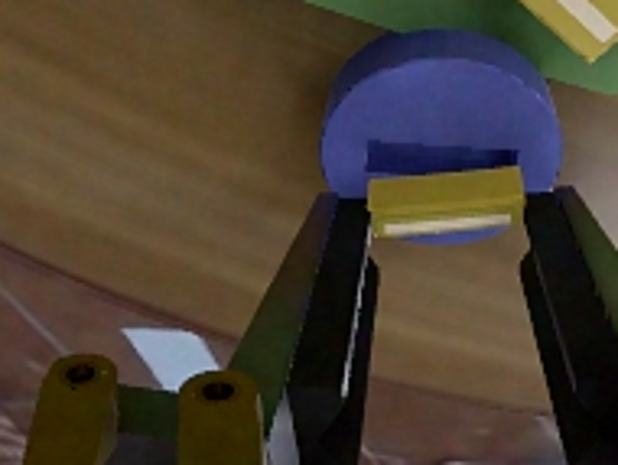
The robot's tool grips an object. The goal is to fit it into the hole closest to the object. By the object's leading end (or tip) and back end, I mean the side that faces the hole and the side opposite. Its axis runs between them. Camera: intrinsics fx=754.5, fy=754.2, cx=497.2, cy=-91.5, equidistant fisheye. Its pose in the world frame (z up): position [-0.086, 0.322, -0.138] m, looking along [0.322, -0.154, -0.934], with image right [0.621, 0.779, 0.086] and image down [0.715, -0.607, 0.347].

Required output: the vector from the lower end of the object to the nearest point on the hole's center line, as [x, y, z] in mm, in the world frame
[-2.2, 0.8, 0.0]

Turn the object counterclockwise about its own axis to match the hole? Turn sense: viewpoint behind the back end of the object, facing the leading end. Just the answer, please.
No

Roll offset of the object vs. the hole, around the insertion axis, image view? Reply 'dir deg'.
ccw 11.8

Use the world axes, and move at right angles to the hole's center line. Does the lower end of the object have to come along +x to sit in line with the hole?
No

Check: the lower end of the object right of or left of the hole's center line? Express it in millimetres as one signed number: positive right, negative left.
1

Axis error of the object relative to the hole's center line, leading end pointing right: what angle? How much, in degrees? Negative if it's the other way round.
0.2

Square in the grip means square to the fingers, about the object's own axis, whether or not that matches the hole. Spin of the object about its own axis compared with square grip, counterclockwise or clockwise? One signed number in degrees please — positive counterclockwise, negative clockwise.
5.1

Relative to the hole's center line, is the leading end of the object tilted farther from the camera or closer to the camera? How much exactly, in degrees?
1.1° farther

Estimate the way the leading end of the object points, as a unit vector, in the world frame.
[0.02, -0.01, -1.00]

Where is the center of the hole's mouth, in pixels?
(441, 161)

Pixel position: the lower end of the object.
(446, 187)

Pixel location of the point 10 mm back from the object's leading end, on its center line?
(447, 218)

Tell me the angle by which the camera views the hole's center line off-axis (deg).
39.5

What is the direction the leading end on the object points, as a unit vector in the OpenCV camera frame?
[-0.08, -0.33, 0.94]

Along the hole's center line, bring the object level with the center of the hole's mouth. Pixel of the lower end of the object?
(445, 169)

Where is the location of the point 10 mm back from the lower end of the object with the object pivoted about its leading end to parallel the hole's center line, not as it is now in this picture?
(447, 218)

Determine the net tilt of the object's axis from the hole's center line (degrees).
1.1

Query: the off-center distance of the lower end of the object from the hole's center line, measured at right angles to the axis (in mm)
2
